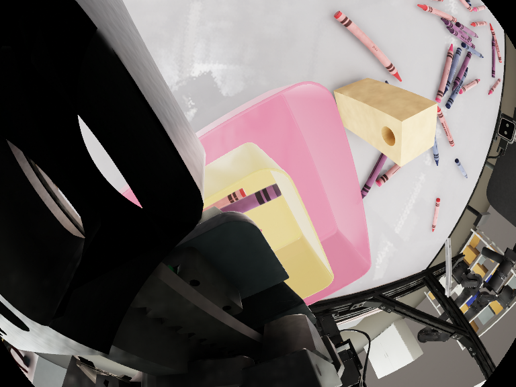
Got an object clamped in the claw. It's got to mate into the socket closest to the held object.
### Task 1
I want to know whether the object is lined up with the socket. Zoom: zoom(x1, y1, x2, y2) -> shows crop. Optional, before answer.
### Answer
zoom(160, 10, 430, 280)
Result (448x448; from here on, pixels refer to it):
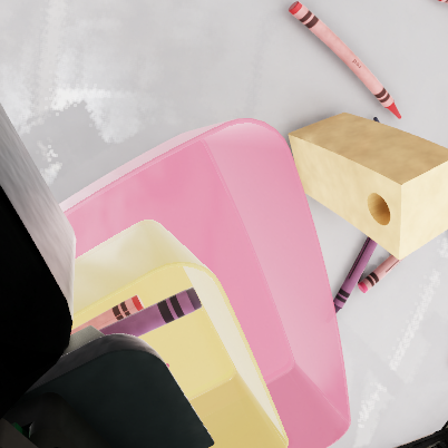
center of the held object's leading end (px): (198, 296)
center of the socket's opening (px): (378, 209)
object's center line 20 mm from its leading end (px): (146, 320)
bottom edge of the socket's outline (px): (386, 225)
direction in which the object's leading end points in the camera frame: [0.90, -0.42, -0.11]
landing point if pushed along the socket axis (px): (371, 206)
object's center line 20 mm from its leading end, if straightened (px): (147, 322)
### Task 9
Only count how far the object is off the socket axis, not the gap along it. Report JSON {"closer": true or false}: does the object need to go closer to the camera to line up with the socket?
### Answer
{"closer": true}
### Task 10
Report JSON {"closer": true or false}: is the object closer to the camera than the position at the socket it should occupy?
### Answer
{"closer": false}
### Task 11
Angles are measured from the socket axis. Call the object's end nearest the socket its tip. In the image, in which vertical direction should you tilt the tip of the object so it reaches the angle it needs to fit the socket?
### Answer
Up
